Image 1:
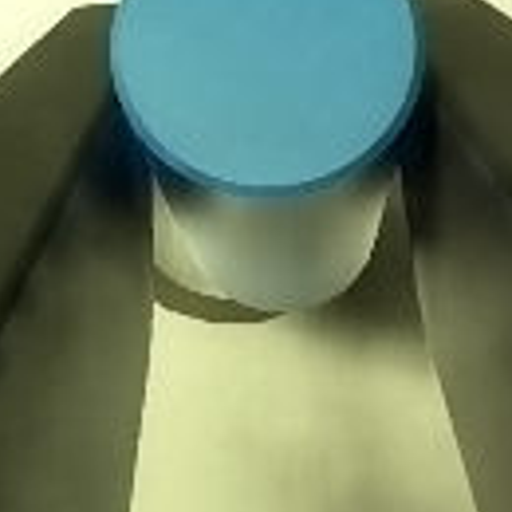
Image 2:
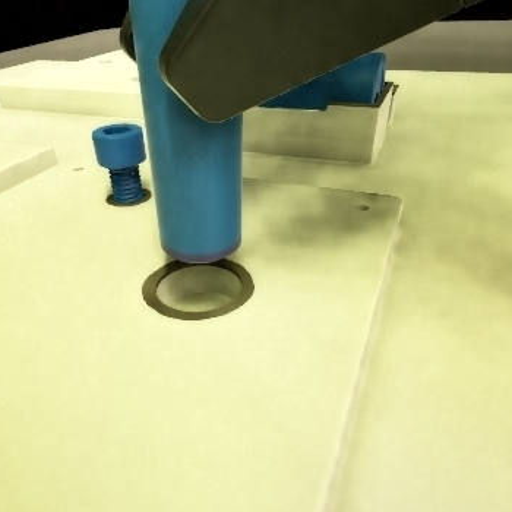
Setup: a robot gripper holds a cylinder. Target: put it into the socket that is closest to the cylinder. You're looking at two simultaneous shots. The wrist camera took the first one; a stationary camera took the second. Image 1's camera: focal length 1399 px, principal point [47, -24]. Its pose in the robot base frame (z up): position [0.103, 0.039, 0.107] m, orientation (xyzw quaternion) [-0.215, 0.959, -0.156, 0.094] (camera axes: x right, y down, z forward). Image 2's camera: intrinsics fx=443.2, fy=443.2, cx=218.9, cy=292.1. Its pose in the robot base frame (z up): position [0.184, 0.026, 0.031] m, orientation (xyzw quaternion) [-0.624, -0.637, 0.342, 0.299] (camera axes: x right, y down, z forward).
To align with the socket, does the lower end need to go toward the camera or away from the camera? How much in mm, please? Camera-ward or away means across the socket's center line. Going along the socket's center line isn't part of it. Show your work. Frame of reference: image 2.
Lower end at [201, 241], socket at [198, 284]
Gap along the axis ≈ 7.1 mm
Pushed straight in, it lands at [203, 271]
Its miss has a component of 13.1 px away from the camera
Scale that way ≈ 2.76 px/mm
Offset = 13.1 / 2.76 = 4.7 mm
So: toward, 4.7 mm

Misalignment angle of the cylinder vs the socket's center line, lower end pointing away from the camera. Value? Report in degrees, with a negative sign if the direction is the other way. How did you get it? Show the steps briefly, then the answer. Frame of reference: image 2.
If it were straight, the cylinder would be seen about 61° from end-on
It's seen about 58° from end-on
Its rear end leans 61 - 58 = 3° toward the camera, so its lower end points away from the camera
So: 3

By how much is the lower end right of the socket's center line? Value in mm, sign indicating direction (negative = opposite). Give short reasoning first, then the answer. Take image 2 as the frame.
Lower end at [201, 241], socket at [198, 284]
Gap along the axis ≈ 7.1 mm
Pushed straight in, it lands at [203, 271]
Its miss has a component of 5.7 px right
Scale that way ≈ 4.94 px/mm
Offset = 5.7 / 4.94 = 1.2 mm
So: 1.2
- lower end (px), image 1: [278, 215]
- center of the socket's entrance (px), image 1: [227, 200]
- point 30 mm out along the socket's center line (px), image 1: [230, 119]
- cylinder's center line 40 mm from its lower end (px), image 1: [268, 88]
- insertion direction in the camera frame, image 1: [0.11, 0.34, 0.93]
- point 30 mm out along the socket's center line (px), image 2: [185, 130]
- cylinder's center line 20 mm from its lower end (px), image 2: [195, 140]
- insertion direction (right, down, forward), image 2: [0.05, 0.81, 0.59]
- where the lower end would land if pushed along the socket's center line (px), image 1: [275, 229]

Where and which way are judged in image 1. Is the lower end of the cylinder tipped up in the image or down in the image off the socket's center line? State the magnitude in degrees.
0°
